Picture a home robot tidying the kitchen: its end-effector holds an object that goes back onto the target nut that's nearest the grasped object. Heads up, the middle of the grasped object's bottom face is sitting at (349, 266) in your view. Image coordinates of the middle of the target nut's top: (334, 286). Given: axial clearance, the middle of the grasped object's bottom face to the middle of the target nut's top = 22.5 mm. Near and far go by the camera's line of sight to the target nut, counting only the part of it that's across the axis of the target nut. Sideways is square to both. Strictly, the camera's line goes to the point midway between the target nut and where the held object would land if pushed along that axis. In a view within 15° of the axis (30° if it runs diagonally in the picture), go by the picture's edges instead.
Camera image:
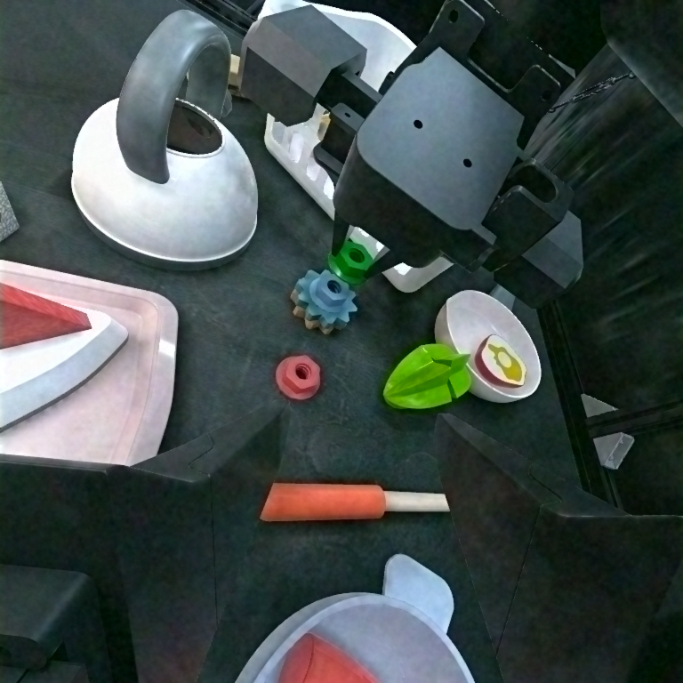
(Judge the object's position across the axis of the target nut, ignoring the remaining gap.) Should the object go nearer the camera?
Yes

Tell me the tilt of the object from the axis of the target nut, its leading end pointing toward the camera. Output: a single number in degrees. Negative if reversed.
-1

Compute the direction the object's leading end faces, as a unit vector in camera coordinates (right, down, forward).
[-0.41, 0.45, 0.79]

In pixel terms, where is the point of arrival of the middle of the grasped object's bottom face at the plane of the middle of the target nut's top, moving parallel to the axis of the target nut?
(336, 284)

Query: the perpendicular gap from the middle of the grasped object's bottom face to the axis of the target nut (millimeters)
2.9 mm
